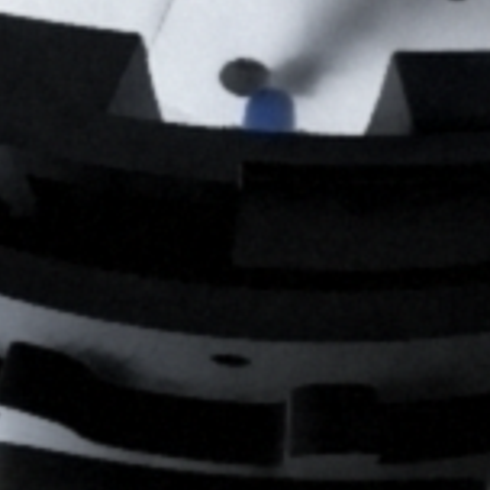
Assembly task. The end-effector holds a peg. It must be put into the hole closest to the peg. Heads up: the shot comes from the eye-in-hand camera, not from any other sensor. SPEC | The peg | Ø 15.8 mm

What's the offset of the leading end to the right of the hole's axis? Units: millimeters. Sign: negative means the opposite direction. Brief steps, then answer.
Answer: Leading end at [270, 110], hole at [245, 78]
Gap along the axis ≈ 7.9 mm
Pushed straight in, it lands at [271, 94]
Its miss has a component of 27.4 px to the right
Scale that way ≈ 3.11 px/mm
Offset = 27.4 / 3.11 = 8.8 mm
Final answer: 8.8
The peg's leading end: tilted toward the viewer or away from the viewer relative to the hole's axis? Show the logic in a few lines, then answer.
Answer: If it were straight, the peg would be seen about 44° from end-on
It's seen about 24° from end-on
Its rear end leans 44 - 24 = 20° toward the viewer, so its leading end points away from the viewer
Final answer: Away
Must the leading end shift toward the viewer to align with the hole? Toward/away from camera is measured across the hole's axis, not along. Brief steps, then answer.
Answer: Leading end at [270, 110], hole at [245, 78]
Gap along the axis ≈ 7.9 mm
Pushed straight in, it lands at [271, 94]
Its miss has a component of 12.3 px away from the viewer
Scale that way ≈ 2.25 px/mm
Offset = 12.3 / 2.25 = 5.5 mm
Final answer: Yes
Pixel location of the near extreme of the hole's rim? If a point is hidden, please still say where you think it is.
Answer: [247, 58]
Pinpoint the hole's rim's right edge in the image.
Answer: [272, 81]
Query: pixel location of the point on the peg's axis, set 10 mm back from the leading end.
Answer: [269, 123]
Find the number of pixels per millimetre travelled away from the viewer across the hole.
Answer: 2.3
